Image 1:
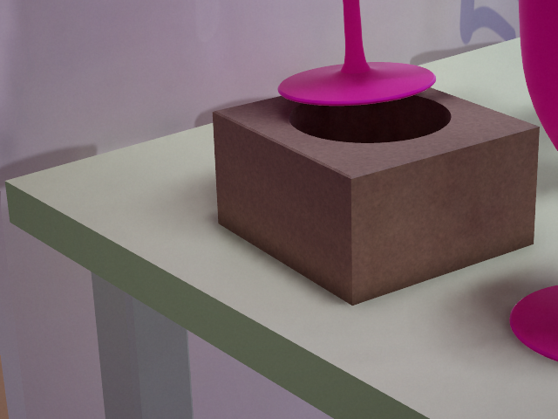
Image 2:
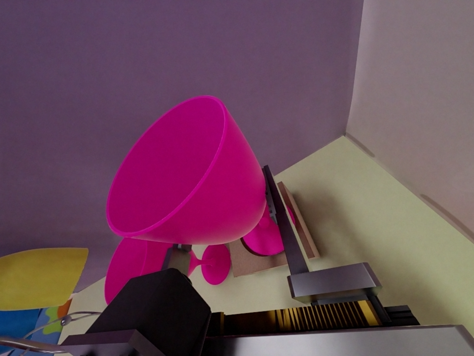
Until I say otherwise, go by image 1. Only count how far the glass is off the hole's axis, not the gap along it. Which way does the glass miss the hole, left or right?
left
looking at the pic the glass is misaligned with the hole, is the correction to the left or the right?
to the right
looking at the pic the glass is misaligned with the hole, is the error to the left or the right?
to the left
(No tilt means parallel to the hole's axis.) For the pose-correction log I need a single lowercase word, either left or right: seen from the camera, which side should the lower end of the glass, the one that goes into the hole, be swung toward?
left
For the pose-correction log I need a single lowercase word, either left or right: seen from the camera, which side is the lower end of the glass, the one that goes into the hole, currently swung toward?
right
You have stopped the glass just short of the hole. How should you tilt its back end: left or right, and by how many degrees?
Right, 3°
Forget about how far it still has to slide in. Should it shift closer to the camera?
Yes
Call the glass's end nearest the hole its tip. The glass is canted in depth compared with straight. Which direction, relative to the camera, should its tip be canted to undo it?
Away from the camera
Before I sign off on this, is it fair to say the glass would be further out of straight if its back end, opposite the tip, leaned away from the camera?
Yes
